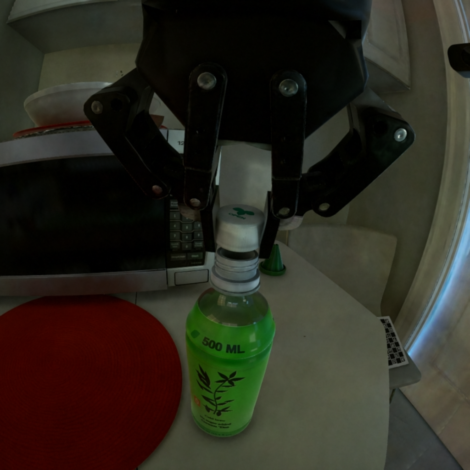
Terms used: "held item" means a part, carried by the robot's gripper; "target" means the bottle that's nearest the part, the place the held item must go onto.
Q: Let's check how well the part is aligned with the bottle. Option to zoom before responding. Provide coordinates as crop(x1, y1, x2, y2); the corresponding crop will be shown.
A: crop(200, 180, 300, 280)
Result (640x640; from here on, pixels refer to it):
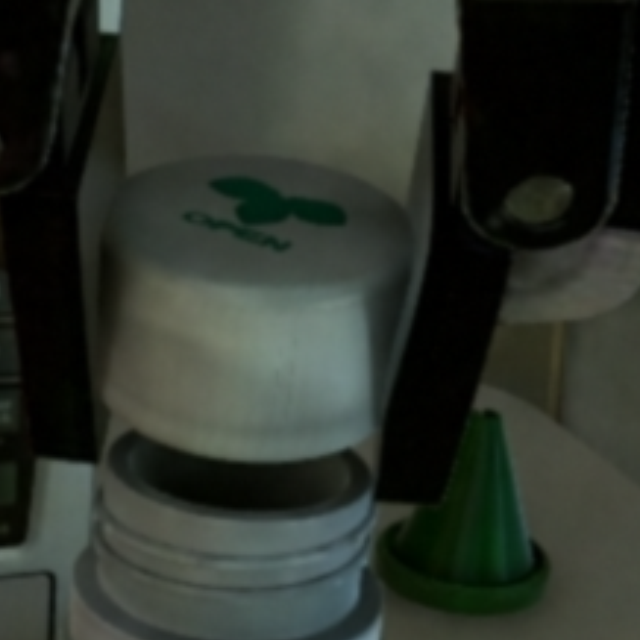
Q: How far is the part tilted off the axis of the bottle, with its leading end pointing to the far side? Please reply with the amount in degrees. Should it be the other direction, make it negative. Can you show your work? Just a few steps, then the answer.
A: If it were straight, the part would be seen about 70° from end-on
It's seen about 58° from end-on
Its tail end leans 70 - 58 = 12° to the near side, so its leading end points to the far side
=> 12
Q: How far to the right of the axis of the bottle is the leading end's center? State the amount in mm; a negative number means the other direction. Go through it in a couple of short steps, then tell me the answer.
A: Leading end at [245, 377], bottle at [240, 462]
Gap along the axis ≈ 7.2 mm
Pushed straight on, it lands at [239, 447]
Its miss has a component of 2.2 px left
Scale that way ≈ 10.47 px/mm
Offset = 2.2 / 10.47 = 0.2 mm
=> -0.2
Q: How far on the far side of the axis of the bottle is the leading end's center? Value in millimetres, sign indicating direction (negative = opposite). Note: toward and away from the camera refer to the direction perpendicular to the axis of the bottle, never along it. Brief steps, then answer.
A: Leading end at [245, 377], bottle at [240, 462]
Gap along the axis ≈ 7.2 mm
Pushed straight on, it lands at [239, 447]
Its miss has a component of 15.1 px to the far side
Scale that way ≈ 4.1 px/mm
Offset = 15.1 / 4.1 = 3.7 mm
=> 3.7
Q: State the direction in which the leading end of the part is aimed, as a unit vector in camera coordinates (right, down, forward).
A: [-0.07, 0.85, 0.52]
